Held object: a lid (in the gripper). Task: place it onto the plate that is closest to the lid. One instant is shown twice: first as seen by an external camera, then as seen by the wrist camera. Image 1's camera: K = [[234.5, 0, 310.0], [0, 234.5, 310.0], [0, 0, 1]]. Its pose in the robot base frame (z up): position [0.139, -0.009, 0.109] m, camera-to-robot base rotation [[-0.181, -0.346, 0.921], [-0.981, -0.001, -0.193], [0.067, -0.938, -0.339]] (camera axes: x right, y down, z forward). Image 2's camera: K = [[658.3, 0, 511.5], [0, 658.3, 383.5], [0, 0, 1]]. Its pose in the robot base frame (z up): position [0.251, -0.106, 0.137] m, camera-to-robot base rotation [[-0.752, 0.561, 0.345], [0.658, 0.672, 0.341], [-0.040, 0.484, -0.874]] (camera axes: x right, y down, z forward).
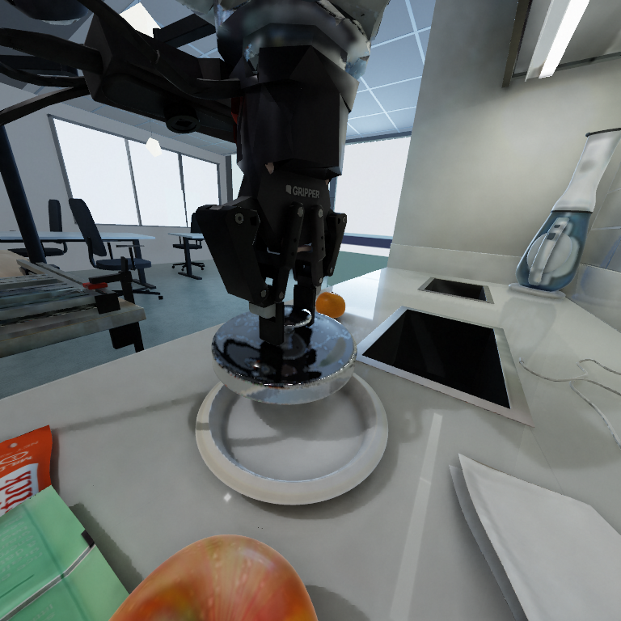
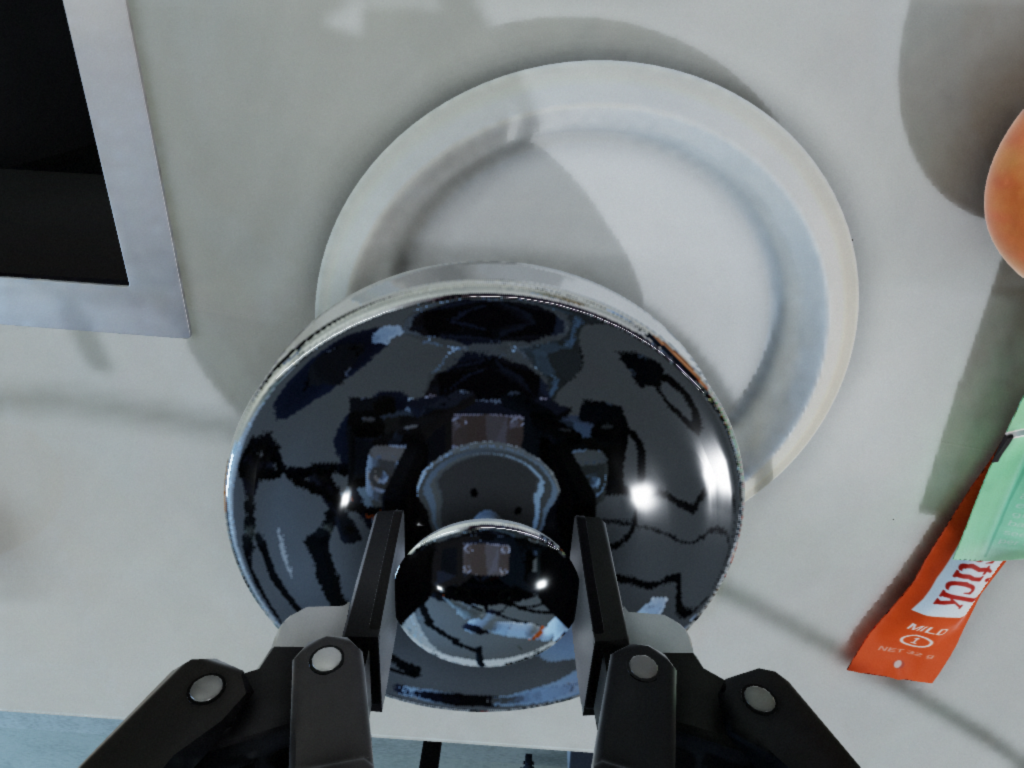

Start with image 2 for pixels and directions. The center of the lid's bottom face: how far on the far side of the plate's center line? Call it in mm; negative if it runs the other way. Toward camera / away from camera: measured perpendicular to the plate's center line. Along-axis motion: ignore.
29
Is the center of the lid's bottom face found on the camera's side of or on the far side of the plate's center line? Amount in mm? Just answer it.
29 mm to the far side
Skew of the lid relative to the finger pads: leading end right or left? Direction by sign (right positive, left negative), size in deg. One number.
-1
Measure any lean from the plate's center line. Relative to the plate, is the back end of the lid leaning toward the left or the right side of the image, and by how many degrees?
Toward the right side, 4 degrees
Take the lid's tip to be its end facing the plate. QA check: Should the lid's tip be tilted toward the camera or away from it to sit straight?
The tip should be tilted 4° toward the camera.
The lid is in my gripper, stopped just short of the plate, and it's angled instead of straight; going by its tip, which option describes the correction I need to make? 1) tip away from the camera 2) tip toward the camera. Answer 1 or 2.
2
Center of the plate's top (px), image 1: [296, 400]
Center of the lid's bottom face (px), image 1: [286, 351]
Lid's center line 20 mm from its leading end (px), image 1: [287, 333]
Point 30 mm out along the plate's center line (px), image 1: [297, 370]
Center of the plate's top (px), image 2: [577, 357]
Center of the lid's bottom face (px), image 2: [487, 494]
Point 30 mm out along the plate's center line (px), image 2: [582, 412]
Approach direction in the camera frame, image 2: [0.04, -0.48, 0.87]
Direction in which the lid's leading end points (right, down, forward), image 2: [-0.03, -0.42, 0.91]
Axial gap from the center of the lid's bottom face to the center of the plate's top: 26 mm
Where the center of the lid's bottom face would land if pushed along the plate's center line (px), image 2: [493, 440]
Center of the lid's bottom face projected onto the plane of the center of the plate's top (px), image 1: [285, 374]
